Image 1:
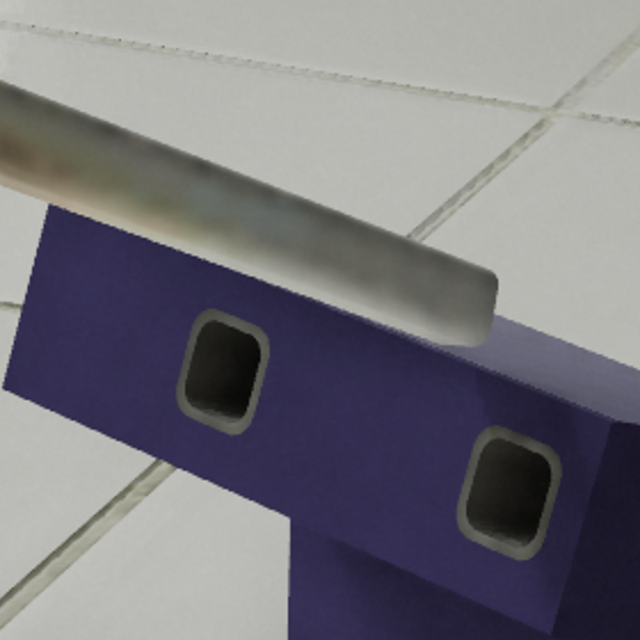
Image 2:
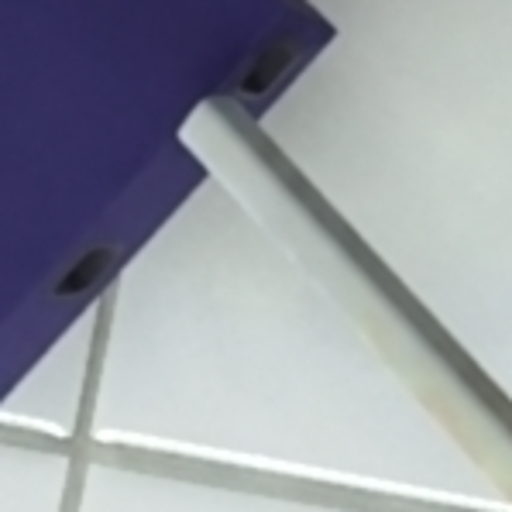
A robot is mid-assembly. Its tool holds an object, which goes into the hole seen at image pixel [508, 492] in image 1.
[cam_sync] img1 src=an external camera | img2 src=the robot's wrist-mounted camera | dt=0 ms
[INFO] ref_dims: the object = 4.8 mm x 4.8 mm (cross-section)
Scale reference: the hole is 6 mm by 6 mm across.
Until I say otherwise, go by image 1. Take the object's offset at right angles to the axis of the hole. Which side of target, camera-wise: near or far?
Far.
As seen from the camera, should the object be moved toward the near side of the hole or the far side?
near
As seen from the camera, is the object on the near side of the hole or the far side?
far
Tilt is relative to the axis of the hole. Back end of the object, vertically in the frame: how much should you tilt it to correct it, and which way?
7°, down
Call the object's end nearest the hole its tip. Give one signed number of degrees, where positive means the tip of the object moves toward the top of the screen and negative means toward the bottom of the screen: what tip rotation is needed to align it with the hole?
7
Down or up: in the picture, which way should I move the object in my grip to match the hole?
down
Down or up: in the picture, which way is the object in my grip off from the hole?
up
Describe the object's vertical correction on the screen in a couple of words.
Move it down
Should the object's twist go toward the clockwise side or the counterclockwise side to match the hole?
clockwise
